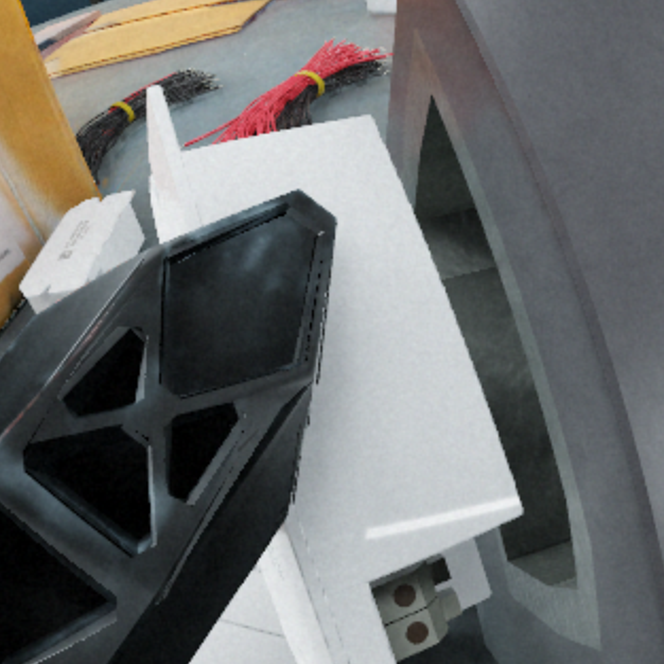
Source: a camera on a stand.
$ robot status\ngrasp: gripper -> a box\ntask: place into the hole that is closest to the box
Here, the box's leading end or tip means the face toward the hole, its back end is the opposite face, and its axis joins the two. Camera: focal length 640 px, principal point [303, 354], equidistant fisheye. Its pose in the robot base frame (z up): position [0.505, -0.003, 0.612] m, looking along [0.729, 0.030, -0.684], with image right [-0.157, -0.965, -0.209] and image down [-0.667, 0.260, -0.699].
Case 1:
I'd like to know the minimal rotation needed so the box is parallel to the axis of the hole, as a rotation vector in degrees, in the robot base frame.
[-10, 0, -13]

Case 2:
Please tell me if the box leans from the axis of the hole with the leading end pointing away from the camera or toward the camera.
away

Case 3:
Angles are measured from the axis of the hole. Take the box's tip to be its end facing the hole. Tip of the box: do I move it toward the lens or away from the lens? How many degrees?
Toward the lens, 16°

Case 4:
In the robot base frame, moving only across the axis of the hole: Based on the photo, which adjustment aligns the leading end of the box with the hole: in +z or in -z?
-z

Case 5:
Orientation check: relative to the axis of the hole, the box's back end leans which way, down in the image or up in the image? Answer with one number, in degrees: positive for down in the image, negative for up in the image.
3

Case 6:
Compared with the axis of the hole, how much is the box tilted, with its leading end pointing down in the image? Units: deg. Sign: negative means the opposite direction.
-3
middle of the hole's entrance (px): [483, 365]
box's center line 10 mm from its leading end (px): [346, 405]
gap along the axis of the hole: 11 mm
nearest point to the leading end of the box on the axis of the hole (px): [410, 385]
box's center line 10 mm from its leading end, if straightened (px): [342, 403]
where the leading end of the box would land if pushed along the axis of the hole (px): [484, 363]
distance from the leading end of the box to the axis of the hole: 1 mm
